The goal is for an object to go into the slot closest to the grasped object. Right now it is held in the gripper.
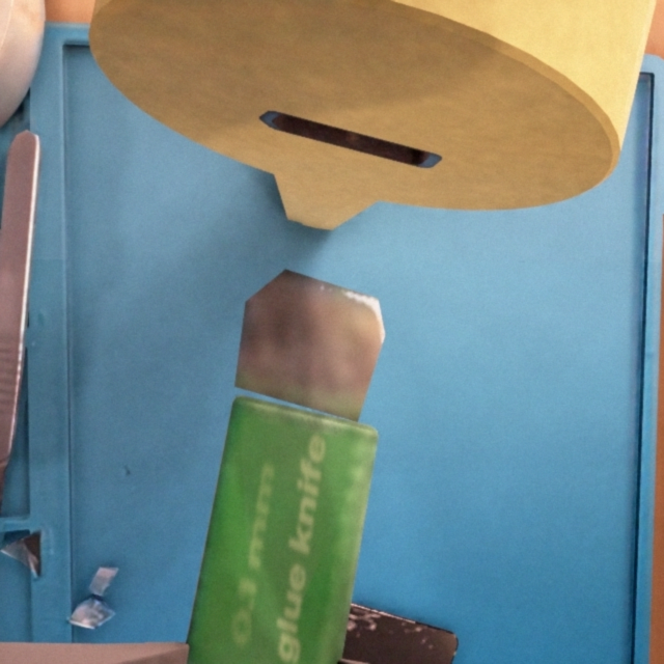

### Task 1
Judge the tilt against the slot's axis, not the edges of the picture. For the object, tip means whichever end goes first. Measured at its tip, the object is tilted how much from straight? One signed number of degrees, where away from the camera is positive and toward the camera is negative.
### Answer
+2°
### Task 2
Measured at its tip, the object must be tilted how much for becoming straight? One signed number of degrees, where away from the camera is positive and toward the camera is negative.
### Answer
-2°
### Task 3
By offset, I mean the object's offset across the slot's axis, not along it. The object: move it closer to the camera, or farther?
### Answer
Farther
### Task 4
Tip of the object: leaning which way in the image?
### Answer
Left
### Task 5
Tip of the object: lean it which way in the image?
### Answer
Right
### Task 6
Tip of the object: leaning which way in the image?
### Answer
Left
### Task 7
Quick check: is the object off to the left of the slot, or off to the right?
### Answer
It's off to the right.
